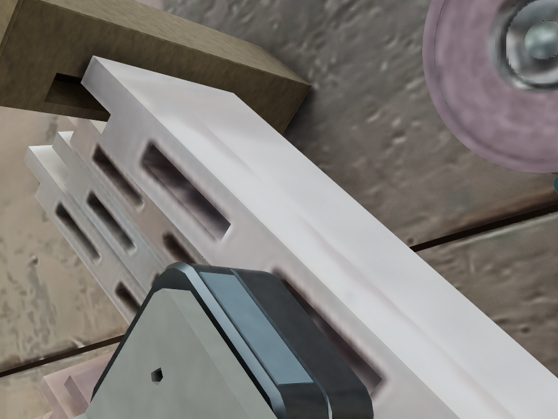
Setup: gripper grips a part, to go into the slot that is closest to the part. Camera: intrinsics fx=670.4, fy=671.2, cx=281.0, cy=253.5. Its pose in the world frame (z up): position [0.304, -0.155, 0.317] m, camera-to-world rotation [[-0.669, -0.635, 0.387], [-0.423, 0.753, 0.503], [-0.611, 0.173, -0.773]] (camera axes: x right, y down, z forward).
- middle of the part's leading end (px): [165, 88]
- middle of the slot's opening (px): [129, 102]
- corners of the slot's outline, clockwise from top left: [56, 72], [197, 102], [185, 125], [43, 101]
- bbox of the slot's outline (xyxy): [43, 72, 197, 125]
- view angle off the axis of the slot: 50 degrees
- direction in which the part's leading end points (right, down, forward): [-0.64, -0.63, 0.44]
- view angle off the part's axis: 48 degrees
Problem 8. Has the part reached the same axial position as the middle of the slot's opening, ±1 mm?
no
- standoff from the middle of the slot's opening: 9.0 mm
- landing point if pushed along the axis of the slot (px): [152, 76]
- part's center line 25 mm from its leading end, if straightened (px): [202, 122]
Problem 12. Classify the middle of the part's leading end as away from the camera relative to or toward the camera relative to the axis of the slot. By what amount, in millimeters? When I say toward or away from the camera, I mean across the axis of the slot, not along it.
0.1 mm away
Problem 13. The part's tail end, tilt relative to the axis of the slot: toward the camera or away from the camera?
toward
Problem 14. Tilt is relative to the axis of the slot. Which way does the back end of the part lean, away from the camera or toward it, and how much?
Toward the camera, 3 degrees.
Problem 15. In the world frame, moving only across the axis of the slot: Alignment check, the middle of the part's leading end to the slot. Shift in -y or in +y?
+y
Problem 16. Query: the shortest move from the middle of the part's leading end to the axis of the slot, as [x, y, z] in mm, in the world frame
[0.0, 12.3, 7.4]
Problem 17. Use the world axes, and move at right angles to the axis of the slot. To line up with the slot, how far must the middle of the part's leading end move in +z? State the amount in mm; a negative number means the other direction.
7.4
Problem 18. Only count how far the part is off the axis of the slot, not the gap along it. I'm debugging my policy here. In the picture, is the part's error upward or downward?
Upward
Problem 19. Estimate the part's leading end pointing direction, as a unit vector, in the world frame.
[1.00, 0.01, -0.06]
